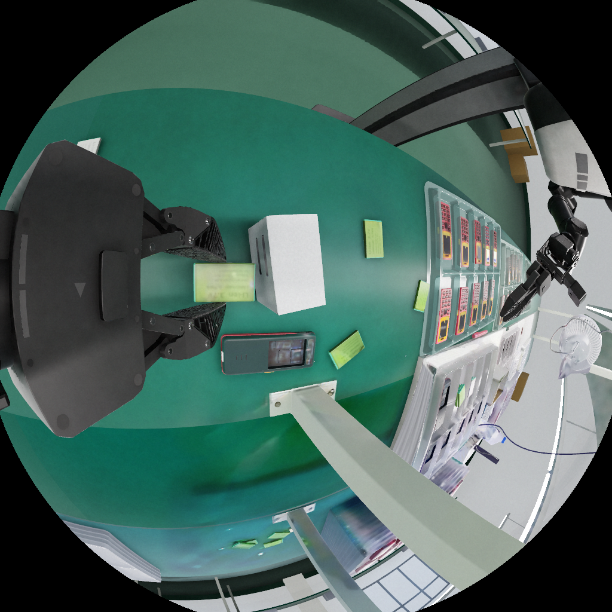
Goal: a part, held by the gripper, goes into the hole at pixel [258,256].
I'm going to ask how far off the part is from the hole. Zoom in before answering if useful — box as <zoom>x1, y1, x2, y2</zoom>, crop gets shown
<zoom>150, 190, 310, 350</zoom>
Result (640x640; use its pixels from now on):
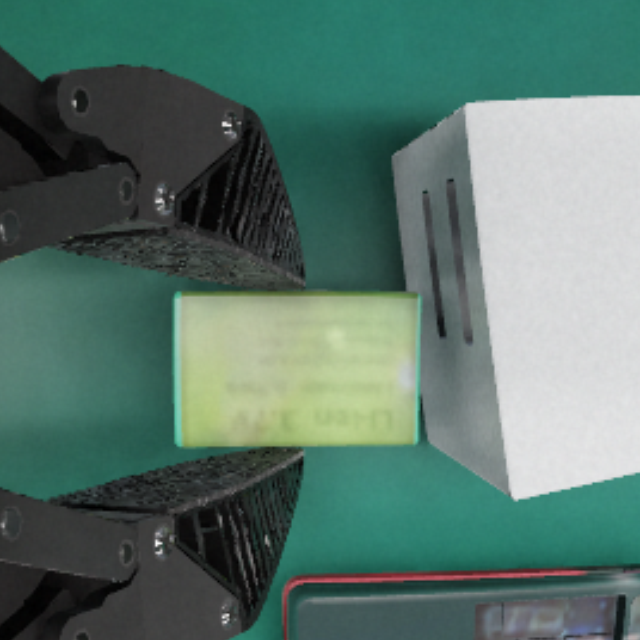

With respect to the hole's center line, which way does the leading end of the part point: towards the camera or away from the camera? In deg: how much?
Towards, 7°

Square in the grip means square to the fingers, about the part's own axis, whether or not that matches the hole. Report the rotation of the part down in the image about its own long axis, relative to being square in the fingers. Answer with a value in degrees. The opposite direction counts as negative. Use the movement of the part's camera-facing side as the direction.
5

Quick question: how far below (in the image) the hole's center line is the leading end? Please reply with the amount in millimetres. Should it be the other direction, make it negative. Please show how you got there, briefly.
Leading end at [418, 368], hole at [433, 265]
Gap along the axis ≈ 10.0 mm
Pushed straight in, it lands at [460, 361]
Its miss has a component of 99.2 px down in the image
Scale that way ≈ 4.21 px/mm
Offset = 99.2 / 4.21 = 23.6 mm
Answer: 23.6

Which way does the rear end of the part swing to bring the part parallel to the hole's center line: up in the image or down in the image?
Down

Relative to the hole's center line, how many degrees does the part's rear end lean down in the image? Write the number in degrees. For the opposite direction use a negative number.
-10

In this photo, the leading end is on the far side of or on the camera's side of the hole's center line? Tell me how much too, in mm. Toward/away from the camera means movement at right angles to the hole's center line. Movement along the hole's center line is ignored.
Unclear from this view: probably between 17.0 mm to the camera's side and 7.0 mm to the camera's side. A closer look or another angle would help.

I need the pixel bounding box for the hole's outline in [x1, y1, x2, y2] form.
[421, 188, 446, 340]

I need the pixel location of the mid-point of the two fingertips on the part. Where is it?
[287, 368]

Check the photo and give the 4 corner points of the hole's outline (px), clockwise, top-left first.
[421, 192], [428, 188], [446, 340], [439, 339]

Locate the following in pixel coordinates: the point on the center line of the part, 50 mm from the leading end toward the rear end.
[200, 369]

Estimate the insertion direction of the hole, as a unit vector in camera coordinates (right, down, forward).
[0.89, -0.20, 0.40]

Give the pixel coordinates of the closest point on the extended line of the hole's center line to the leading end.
[393, 270]
